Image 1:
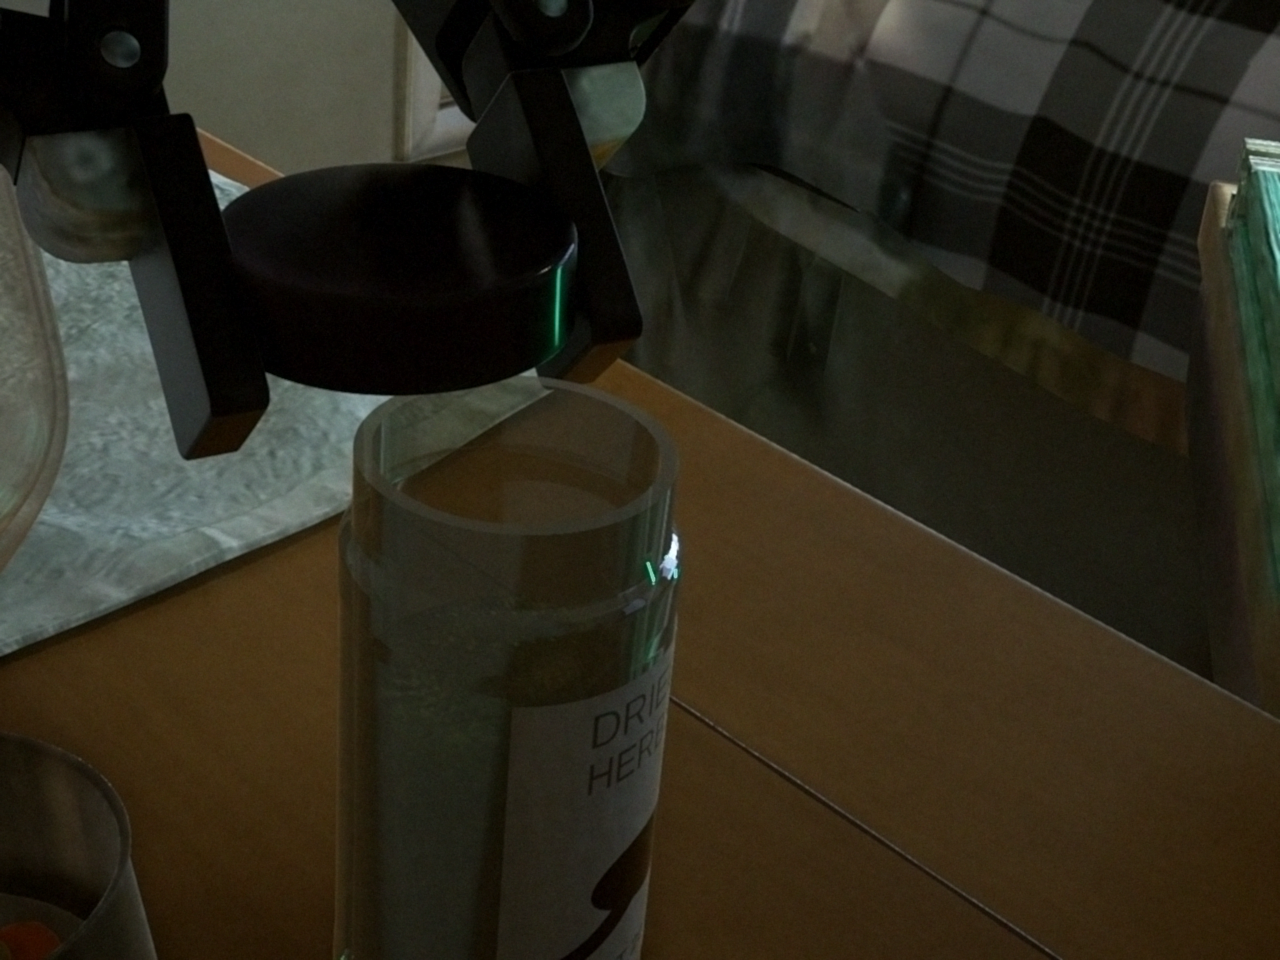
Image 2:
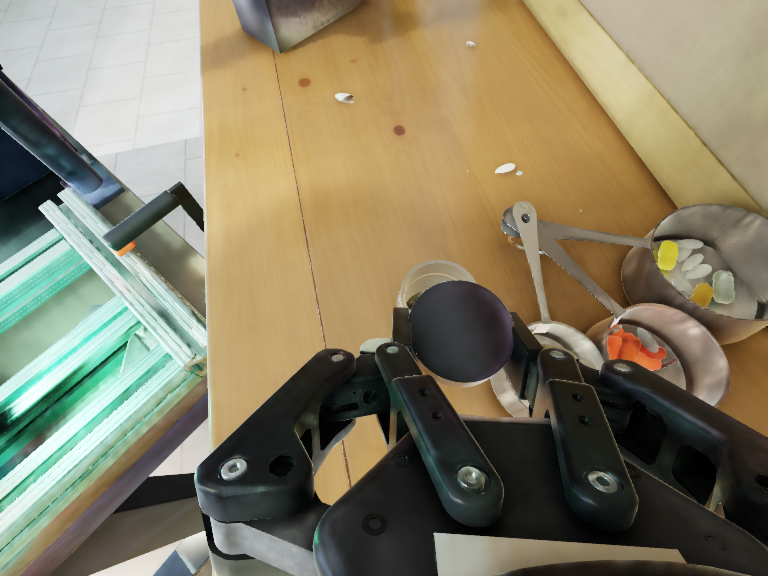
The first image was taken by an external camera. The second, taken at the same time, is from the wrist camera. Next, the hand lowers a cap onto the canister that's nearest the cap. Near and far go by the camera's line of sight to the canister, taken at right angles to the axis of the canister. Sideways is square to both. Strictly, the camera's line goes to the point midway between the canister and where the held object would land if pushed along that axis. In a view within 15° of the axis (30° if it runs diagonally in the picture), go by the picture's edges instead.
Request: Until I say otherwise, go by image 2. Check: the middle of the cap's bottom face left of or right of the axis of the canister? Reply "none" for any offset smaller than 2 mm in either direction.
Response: Right
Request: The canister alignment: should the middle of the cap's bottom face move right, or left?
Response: Left
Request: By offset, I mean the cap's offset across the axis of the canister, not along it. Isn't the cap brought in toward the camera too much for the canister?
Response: Yes
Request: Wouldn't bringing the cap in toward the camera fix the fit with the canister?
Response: No
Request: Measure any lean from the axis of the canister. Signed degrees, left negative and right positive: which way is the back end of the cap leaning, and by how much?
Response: +2°
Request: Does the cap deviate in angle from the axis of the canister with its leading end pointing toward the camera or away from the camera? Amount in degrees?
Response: Away, 1°
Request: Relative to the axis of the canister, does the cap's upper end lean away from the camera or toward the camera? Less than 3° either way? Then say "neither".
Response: neither
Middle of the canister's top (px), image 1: [517, 449]
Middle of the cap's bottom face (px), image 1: [396, 316]
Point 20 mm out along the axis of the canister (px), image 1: [526, 295]
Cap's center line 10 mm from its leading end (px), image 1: [396, 241]
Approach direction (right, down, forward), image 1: [-0.08, 0.86, 0.50]
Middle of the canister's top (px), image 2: [439, 293]
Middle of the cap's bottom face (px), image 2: [456, 336]
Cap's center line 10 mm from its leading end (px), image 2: [460, 329]
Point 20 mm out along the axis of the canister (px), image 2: [444, 274]
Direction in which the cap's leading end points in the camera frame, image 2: [0.01, 0.42, 0.91]
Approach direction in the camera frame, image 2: [0.03, 0.44, 0.90]
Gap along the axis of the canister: 7.3 mm
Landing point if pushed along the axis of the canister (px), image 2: [453, 341]
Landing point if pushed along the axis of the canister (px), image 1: [395, 368]
